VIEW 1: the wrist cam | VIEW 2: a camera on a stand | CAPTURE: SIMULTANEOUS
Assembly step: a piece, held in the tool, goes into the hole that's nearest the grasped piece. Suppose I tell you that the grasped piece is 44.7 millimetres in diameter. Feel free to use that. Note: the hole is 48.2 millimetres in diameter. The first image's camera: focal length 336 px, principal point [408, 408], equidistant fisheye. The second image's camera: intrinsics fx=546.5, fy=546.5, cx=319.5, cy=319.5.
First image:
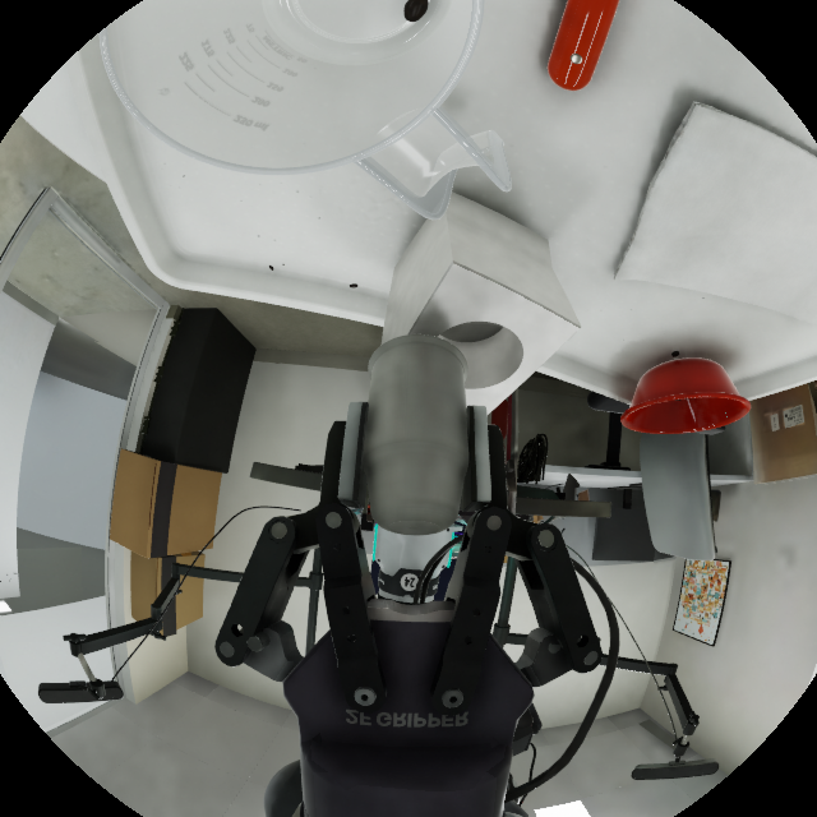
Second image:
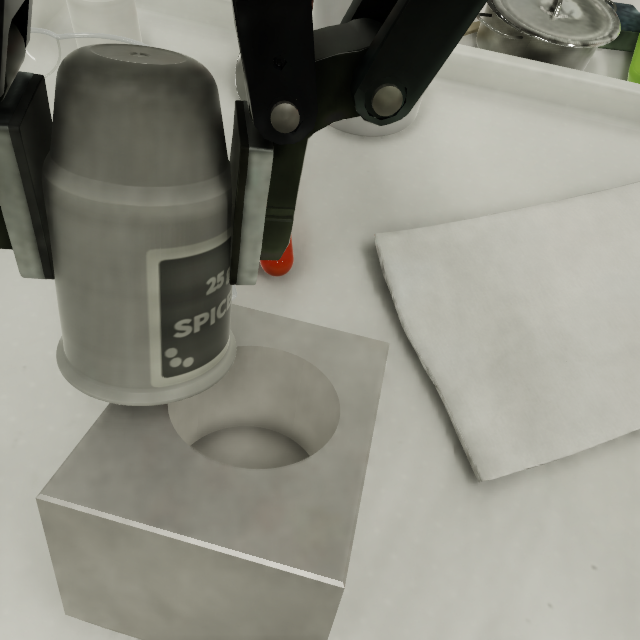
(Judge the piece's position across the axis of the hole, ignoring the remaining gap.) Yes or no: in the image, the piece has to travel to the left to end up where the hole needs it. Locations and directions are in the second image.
No
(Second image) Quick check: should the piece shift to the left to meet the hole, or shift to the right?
It should shift to the right.
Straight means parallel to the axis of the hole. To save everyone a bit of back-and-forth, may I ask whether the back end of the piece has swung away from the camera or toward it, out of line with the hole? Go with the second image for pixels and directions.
Away
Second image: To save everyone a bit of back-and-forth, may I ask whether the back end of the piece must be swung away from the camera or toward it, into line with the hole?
Toward
